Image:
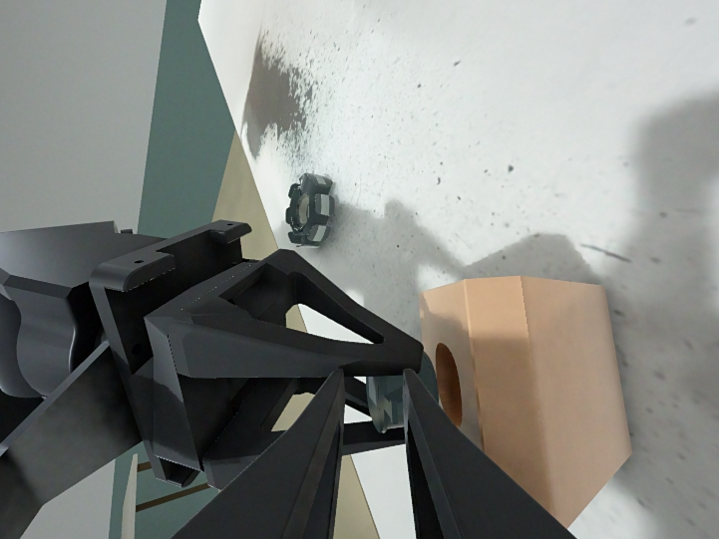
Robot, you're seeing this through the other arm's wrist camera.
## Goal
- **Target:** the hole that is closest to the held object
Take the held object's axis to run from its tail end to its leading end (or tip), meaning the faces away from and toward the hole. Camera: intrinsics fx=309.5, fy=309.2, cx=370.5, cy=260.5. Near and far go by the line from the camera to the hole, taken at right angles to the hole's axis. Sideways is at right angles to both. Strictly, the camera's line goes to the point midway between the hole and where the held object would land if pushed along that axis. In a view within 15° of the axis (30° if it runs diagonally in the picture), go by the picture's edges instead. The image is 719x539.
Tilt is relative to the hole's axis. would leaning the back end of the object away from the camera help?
yes

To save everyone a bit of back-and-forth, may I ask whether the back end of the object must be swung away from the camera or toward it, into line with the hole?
Away

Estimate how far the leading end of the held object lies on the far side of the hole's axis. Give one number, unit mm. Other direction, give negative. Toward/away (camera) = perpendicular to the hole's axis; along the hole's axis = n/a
8.1

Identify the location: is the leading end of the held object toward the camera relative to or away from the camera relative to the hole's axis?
Away
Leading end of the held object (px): (422, 383)
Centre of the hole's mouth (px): (446, 382)
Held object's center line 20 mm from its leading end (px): (374, 389)
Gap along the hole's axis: 8.2 mm
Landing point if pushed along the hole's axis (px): (442, 382)
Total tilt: 9.7°
